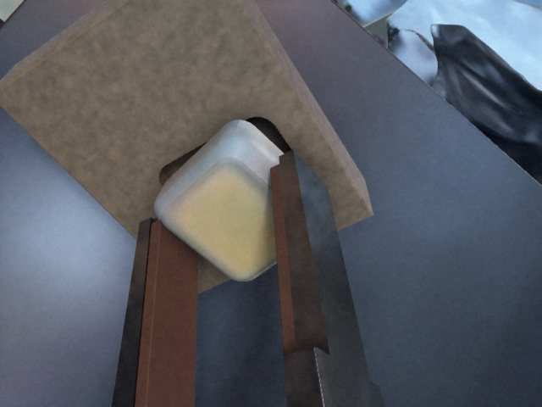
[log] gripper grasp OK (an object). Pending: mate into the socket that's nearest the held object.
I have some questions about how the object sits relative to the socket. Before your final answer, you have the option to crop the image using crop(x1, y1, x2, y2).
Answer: crop(170, 20, 470, 320)
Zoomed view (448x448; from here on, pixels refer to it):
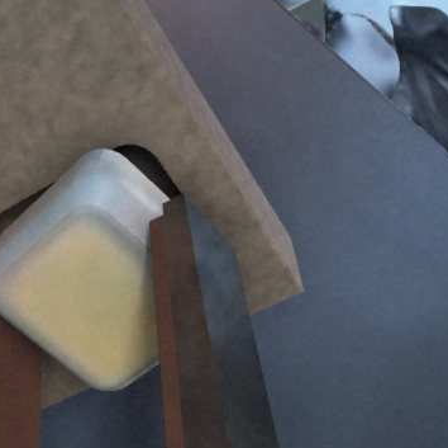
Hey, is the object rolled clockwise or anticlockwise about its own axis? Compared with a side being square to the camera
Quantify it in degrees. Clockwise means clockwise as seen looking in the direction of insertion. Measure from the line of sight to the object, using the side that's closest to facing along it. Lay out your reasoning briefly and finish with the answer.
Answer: Across its leading end, its midline runs from [38, 196] to [179, 319]
Square to the camera, that would run from [18, 230] to [203, 290]
So it's rolled about 28° clockwise
=> 28° clockwise
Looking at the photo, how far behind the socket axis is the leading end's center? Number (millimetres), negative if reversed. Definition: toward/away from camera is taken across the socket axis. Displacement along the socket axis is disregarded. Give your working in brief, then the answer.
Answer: Leading end at [111, 260], socket at [109, 255]
Gap along the axis ≈ 3.7 mm
Pushed straight in, it lands at [112, 247]
Its miss has a component of 8.3 px toward the viewer
Scale that way ≈ 4.54 px/mm
Offset = 8.3 / 4.54 = 1.8 mm
=> -1.8
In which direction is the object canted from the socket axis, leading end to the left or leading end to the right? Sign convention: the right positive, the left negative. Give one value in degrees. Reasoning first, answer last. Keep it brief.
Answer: Leading end at [111, 260]
10 mm back along its center line: [100, 293]
If it were straight, that would be at [109, 296]
The difference has a component of 8.8 px to the left
At about 6.07 px/mm, that's 8.8 / 6.07 = 1.4 mm
Its rear end leans asin(1.4 / 10) = 8° that way, so its leading end points to the right
=> 8
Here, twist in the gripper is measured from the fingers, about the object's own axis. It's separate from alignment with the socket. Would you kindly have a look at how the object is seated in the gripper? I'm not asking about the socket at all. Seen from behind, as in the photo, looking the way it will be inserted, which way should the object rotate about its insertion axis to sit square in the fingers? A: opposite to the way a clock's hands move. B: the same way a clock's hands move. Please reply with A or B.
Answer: B
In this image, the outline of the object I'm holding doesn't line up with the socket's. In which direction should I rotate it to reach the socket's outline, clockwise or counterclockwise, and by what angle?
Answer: Clockwise, 14°.
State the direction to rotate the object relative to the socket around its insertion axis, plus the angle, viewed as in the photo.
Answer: clockwise, 14°
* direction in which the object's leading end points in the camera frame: [0.14, -0.57, 0.81]
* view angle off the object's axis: 36°
